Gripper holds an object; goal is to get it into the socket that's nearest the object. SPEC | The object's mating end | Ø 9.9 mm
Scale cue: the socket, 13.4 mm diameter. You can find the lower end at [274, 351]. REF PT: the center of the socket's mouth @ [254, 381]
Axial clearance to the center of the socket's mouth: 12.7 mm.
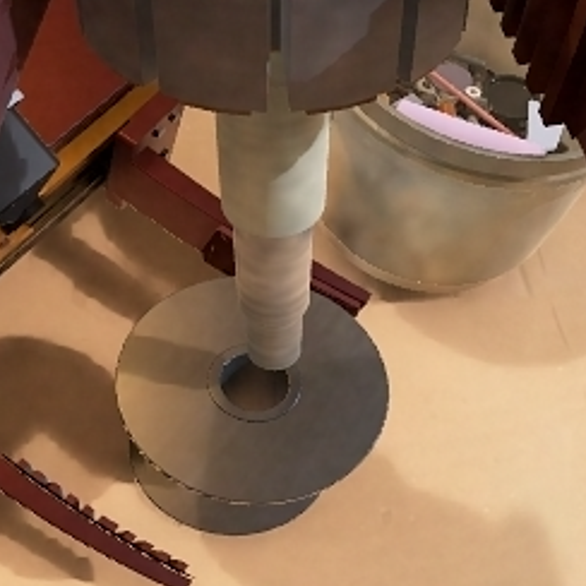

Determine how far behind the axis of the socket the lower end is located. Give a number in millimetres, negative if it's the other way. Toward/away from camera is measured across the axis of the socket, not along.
+3

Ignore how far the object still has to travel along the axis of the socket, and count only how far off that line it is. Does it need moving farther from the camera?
No.

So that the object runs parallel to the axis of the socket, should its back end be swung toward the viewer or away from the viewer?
Toward

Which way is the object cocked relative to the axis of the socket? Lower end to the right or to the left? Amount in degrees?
Right, 9 degrees

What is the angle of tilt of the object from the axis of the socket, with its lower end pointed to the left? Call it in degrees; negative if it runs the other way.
-9

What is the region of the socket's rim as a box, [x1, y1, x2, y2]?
[220, 353, 289, 410]

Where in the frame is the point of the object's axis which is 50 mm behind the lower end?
[272, 177]

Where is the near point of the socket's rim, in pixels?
[244, 409]

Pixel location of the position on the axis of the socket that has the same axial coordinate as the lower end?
[261, 360]

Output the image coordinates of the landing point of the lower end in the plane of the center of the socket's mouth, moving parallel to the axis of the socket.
[266, 373]

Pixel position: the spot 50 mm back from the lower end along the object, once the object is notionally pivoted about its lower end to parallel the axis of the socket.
[320, 212]
